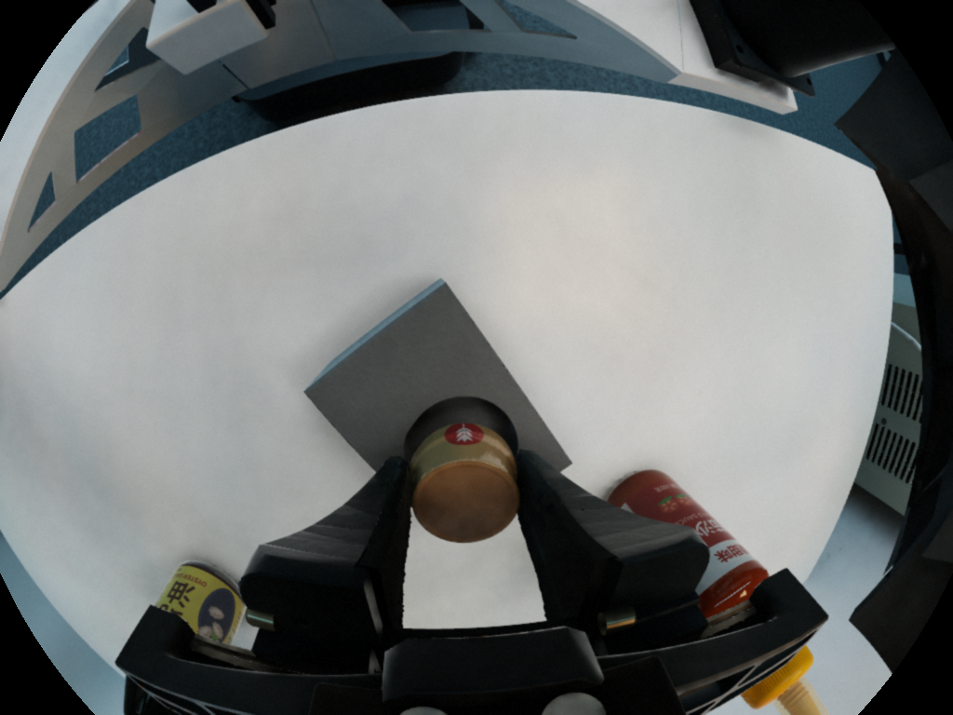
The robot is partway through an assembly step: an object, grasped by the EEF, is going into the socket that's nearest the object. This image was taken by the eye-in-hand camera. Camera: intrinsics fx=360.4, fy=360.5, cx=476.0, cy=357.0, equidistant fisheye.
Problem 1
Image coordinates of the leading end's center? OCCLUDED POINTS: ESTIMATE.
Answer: (462, 468)

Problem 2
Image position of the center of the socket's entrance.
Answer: (461, 450)

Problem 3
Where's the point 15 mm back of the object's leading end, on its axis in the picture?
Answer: (465, 493)

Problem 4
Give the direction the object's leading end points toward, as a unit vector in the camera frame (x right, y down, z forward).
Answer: [-0.08, -0.25, 0.96]

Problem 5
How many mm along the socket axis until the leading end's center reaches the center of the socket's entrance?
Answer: 3 mm

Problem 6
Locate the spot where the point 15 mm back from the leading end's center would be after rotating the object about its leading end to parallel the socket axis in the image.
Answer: (467, 493)

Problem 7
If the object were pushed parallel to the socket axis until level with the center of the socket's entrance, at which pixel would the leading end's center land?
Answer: (461, 463)

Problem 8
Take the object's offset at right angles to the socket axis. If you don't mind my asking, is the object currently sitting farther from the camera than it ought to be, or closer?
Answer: farther

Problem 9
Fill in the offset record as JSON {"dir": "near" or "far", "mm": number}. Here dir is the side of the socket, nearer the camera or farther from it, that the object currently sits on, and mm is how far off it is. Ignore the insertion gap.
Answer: {"dir": "far", "mm": 5}

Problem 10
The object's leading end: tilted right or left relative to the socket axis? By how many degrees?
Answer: 3 deg right

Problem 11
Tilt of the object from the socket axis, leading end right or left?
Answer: Right
